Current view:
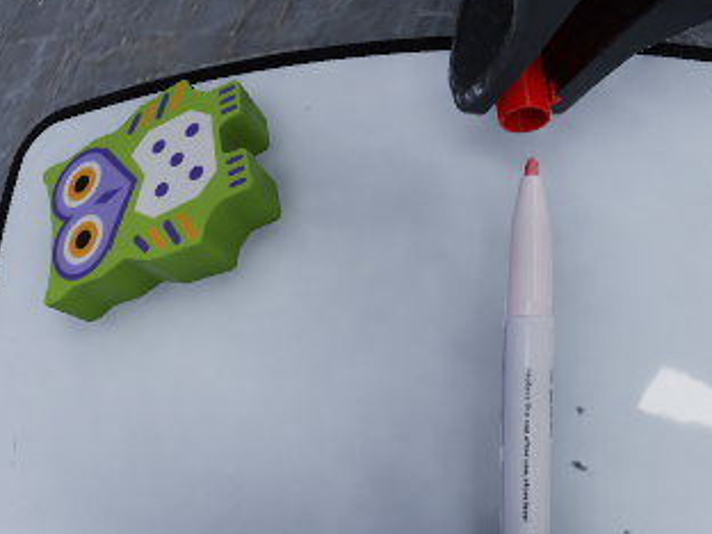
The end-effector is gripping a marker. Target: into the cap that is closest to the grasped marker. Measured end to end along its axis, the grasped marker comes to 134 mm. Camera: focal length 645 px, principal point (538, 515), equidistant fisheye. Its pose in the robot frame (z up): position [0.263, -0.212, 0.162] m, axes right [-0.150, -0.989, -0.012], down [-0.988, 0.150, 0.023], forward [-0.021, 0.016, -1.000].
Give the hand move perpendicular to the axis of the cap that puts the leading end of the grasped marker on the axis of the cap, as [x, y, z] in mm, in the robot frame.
[0.0, 0.2, 2.8]
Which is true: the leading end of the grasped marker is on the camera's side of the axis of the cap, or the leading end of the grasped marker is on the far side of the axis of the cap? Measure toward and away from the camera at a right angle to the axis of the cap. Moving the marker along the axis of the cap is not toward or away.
Far side
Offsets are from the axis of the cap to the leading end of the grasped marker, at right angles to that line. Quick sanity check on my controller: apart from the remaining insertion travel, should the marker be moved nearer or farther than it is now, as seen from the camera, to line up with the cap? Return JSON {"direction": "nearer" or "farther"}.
{"direction": "nearer"}
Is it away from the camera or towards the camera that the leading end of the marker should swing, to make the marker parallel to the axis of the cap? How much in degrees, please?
Away, 12°
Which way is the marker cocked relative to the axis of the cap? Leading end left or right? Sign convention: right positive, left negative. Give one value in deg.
11
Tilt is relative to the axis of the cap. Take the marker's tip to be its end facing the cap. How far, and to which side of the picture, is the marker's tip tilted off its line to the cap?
11° to the right
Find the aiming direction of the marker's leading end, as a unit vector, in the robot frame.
[0.96, -0.17, 0.24]
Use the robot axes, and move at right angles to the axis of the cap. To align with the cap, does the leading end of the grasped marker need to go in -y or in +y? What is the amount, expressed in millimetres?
+y, 0.2 mm
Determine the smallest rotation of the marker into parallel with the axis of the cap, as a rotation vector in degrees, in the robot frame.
[0, 13, 10]
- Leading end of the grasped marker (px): (532, 158)
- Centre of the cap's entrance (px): (525, 119)
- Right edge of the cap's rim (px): (547, 116)
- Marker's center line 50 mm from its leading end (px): (527, 404)
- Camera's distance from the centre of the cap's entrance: 13.5 cm
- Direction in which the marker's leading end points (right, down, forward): [0.02, -0.97, -0.26]
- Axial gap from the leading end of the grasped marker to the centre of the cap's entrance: 7.8 mm
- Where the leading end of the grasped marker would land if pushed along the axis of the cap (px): (526, 126)
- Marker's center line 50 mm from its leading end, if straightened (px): (573, 399)
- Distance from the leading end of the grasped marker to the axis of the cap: 2.8 mm
